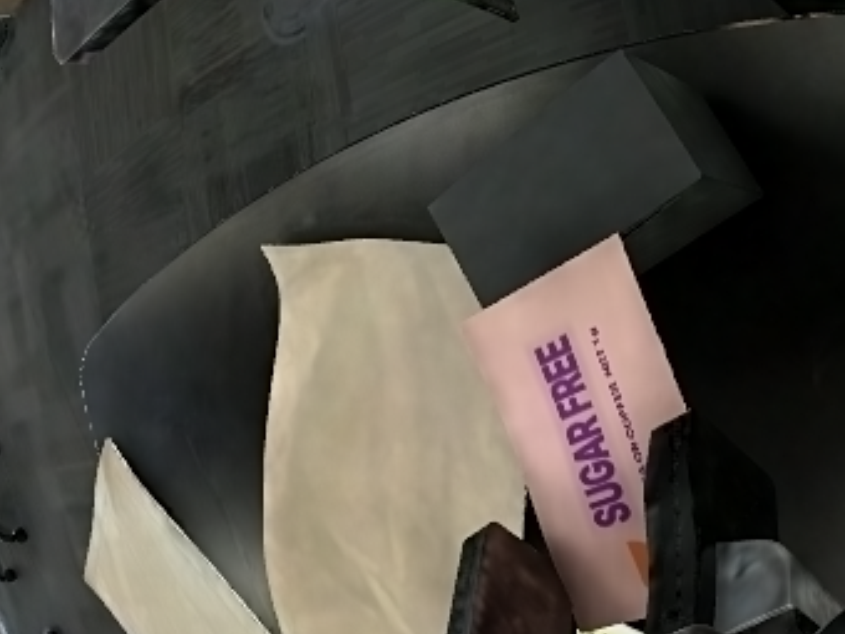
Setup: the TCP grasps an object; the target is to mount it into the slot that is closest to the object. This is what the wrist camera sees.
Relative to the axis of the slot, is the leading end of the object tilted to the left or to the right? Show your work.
Leading end at (535, 278)
50 mm back along its center line: (640, 554)
If it were straight, that would be at (675, 537)
The difference has a component of 38.3 px to the left
At about 5.96 px/mm, that's 38.3 / 5.96 = 6.4 mm
Its back end leans asin(6.4 / 50) = 7° that way, so its leading end points to the right
Answer: right
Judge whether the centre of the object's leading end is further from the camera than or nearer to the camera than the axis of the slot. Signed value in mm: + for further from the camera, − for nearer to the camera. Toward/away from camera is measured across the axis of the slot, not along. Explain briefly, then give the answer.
Leading end at (535, 278), slot at (598, 255)
Gap along the axis ≈ 4.5 mm
Pushed straight in, it lands at (522, 257)
Its miss has a component of 34.5 px nearer to the camera
Scale that way ≈ 1.36 px/mm
Offset = 34.5 / 1.36 = 25.4 mm
Answer: -25.4
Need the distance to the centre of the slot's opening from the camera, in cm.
16.6 cm
